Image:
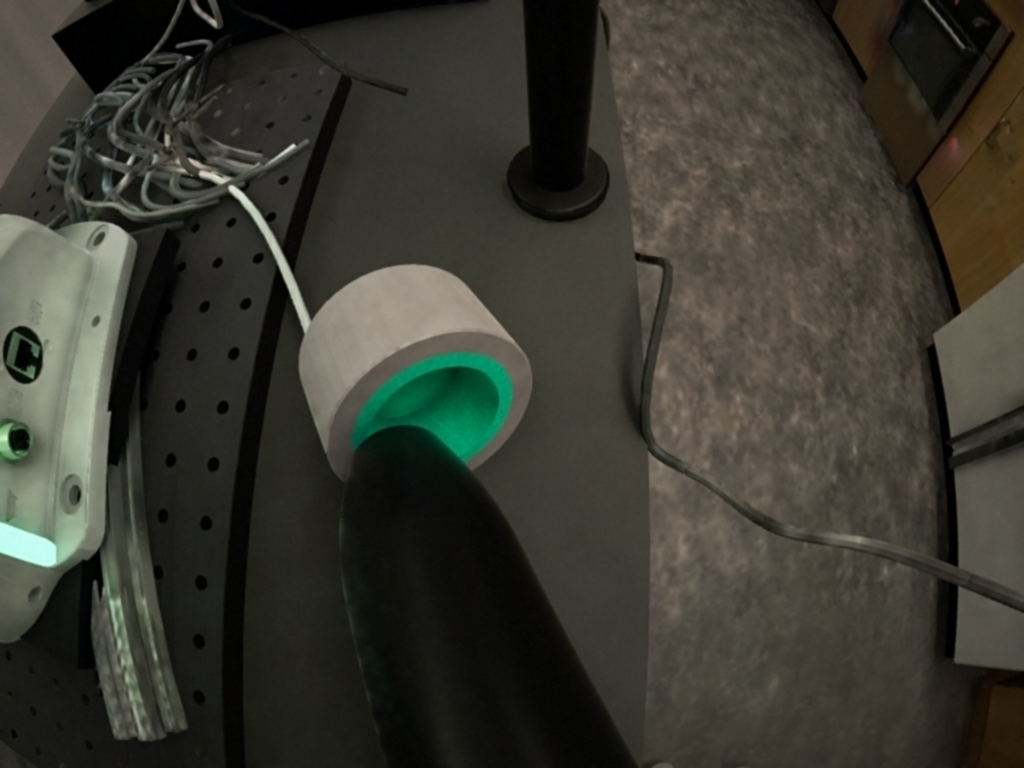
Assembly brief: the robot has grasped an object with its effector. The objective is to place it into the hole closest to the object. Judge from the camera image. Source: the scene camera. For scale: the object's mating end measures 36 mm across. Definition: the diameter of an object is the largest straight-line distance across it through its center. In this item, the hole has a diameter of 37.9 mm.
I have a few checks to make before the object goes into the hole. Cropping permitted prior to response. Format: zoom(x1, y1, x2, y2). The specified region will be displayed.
zoom(130, 228, 670, 768)
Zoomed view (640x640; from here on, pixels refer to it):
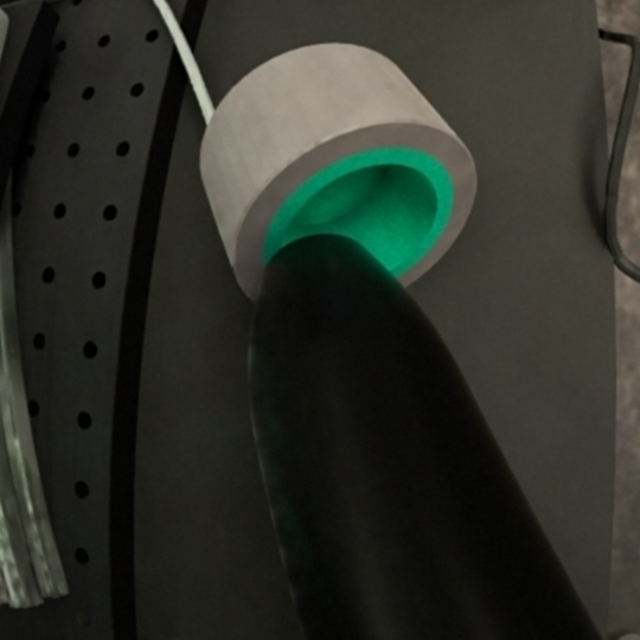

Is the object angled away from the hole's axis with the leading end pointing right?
Yes

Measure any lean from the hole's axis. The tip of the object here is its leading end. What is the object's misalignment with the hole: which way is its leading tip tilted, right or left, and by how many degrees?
Right, 6 degrees

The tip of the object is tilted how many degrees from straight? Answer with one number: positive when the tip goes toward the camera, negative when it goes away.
-10°

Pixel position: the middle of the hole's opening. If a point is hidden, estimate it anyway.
(362, 232)

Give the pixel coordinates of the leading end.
(316, 274)

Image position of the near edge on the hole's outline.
(337, 177)

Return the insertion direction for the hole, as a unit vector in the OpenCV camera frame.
[-0.49, -0.63, 0.61]

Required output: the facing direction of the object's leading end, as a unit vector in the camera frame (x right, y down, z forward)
[-0.36, -0.56, 0.75]

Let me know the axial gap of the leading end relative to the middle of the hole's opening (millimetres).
4 mm

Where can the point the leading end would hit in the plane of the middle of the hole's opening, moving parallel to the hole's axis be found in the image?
(310, 261)

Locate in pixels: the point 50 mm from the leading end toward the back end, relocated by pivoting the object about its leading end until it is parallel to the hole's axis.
(423, 473)
